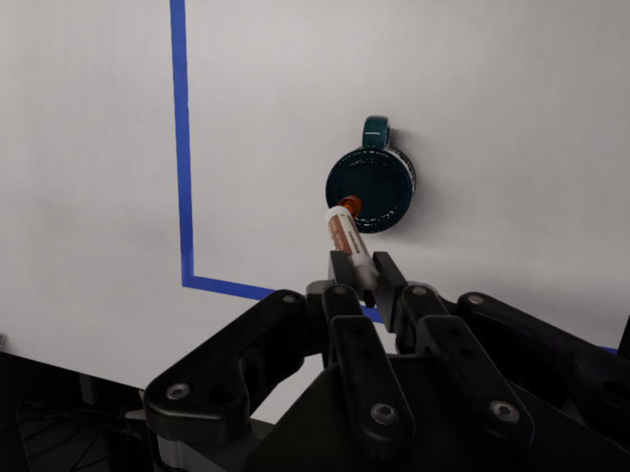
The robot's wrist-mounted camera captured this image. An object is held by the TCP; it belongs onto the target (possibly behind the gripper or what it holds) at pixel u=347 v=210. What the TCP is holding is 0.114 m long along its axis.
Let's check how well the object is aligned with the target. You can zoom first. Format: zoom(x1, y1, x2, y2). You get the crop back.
zoom(290, 170, 390, 270)
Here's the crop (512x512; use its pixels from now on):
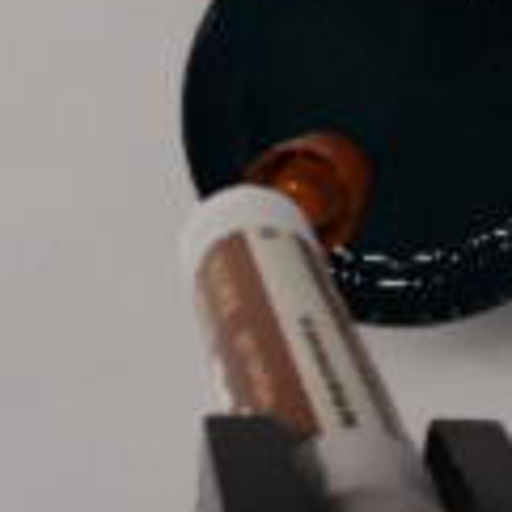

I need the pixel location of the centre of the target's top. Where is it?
(292, 209)

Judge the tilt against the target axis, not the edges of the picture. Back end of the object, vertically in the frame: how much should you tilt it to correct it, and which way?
6°, up

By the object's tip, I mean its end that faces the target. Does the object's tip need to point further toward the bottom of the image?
Yes

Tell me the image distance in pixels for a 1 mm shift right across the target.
6.6

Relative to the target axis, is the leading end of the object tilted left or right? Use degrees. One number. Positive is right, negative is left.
-18

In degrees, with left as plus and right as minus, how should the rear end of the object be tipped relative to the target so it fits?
+18°

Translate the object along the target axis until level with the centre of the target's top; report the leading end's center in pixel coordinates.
(280, 211)

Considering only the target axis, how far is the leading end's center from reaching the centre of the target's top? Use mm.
Unclear when looking along the axis: about 21 to 50 mm. A side view would help.

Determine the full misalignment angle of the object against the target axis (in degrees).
19°
